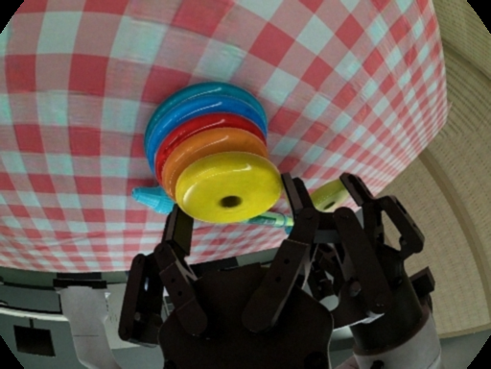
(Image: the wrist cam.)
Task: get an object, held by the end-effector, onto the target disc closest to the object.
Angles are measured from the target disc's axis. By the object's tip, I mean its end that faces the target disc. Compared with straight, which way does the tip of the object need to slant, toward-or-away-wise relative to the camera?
Toward the camera
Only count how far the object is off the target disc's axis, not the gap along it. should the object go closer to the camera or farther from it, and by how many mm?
farther from the camera, 5 mm
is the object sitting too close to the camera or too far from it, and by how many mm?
too close to the camera, 5 mm
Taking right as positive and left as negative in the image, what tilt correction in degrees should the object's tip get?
-11.3°
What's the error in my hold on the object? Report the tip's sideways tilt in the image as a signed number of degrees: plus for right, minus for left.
11.3°
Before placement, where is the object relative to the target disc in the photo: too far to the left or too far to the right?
It's too far to the right.
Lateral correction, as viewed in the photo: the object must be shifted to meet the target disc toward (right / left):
Left
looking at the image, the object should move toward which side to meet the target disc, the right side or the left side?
the left side
